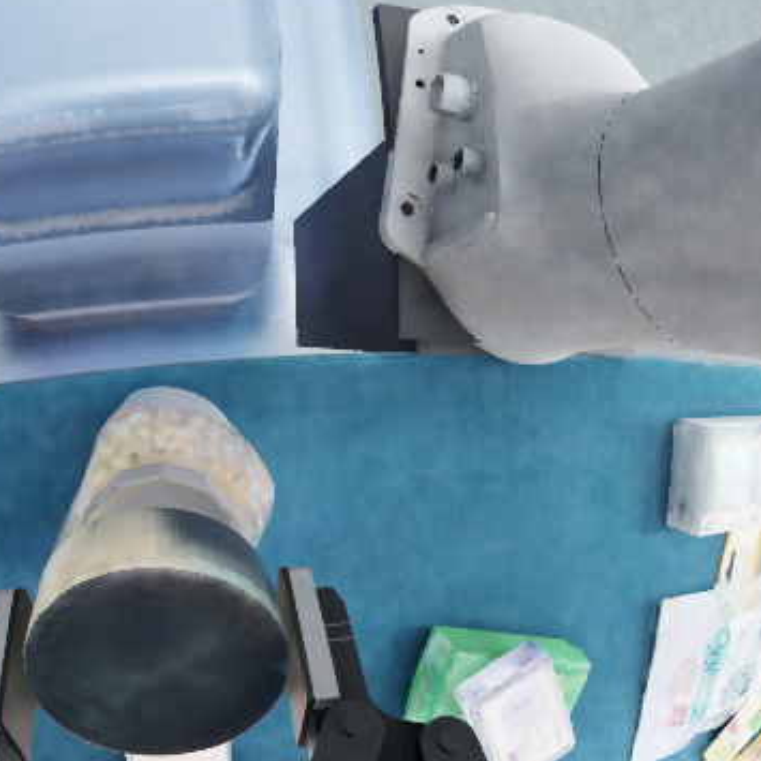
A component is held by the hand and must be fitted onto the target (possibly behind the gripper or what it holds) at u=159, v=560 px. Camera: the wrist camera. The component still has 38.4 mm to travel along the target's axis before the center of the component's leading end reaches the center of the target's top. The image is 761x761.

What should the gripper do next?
Swing the component's tail end 14° toward the viewer, pivoting on its leading end. Then slide it straight on.

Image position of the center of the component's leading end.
[156, 609]

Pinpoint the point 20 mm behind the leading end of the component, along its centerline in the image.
[156, 663]

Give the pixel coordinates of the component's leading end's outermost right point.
[273, 611]

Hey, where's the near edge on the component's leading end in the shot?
[160, 505]

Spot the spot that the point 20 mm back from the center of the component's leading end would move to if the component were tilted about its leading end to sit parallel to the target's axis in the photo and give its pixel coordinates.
[154, 646]

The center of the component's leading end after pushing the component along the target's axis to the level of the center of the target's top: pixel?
[158, 558]

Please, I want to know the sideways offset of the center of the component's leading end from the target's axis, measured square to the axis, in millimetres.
0.7 mm
